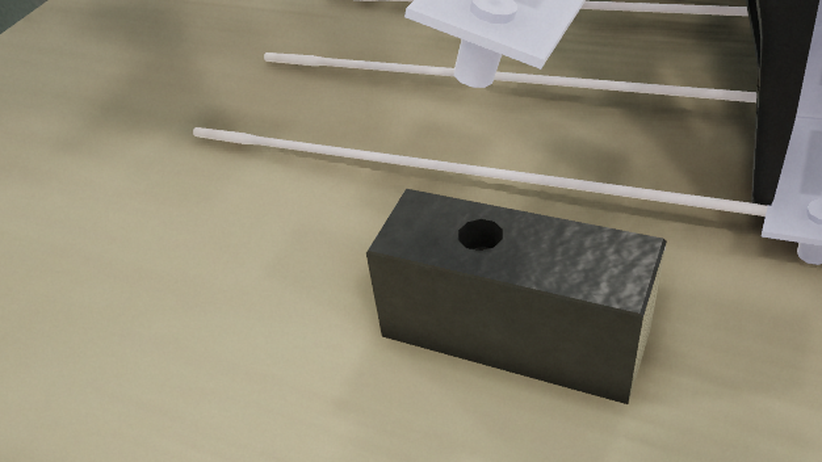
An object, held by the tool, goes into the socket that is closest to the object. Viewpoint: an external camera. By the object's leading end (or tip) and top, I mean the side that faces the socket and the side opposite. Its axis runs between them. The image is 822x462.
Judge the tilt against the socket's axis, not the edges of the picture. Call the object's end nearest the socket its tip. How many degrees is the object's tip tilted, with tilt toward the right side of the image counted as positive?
-17°
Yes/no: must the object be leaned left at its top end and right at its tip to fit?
yes
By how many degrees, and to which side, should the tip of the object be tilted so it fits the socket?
17° to the right
